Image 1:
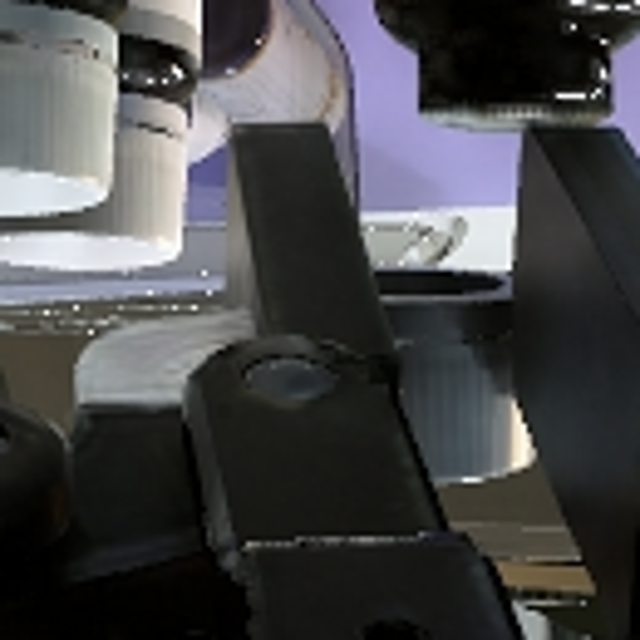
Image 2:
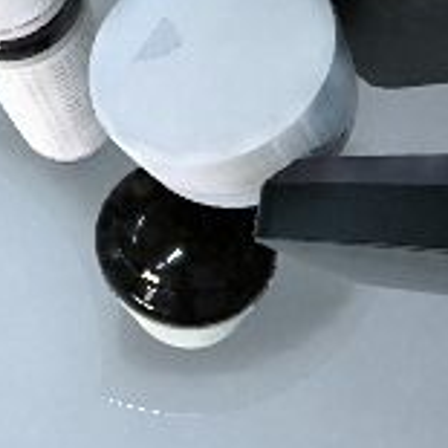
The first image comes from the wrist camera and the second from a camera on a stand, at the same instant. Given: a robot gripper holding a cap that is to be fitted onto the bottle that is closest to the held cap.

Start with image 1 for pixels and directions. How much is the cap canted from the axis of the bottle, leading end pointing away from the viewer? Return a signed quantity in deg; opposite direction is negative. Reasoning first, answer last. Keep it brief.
If it were straight, the cap would be seen about 82° from end-on
It's seen about 98° from end-on
Its back end leans 98 - 82 = 16° away from the viewer, so its leading end points toward the viewer
So: -16
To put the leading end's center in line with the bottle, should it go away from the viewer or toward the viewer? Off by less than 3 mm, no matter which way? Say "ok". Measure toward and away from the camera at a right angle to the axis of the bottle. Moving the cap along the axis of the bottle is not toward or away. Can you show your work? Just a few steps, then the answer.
Image 1: leading end at [401, 281], bottle at [514, 113]
Image 2: leading end at [235, 106], bottle at [180, 223]
Let g be the gap along the axis, d the offset away from image 1's camera, and s the offset to the right in image 1
s ≈ -9.1 mm
In image 1 it looks 13.3 mm out along the axis: 0.98 g + 0.22 d + 0.01 s = 13.3
In image 2 it looks 5.9 mm across the axis (right is positive): -1.0 d - 0.03 s = 5.9
Solving: g = 14.9 mm, d = -5.6 mm
So: away
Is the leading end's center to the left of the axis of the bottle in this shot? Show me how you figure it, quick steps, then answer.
Leading end at [401, 281], bottle at [514, 113]
Gap along the axis ≈ 14.9 mm
Pushed straight on, it lands at [401, 97]
Its miss has a component of 112.8 px to the left
Scale that way ≈ 12.38 px/mm
Offset = 112.8 / 12.38 = 9.1 mm
So: yes
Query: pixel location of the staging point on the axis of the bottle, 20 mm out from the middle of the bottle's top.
[517, 356]
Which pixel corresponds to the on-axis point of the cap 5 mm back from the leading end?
[400, 345]
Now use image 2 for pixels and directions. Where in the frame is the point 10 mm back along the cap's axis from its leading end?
[209, 68]
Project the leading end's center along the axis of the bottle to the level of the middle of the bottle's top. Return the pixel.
[228, 152]
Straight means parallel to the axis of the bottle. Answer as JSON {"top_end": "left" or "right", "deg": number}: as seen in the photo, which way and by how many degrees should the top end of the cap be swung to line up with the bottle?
{"top_end": "right", "deg": 16}
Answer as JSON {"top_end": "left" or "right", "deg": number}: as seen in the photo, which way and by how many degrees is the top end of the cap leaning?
{"top_end": "left", "deg": 16}
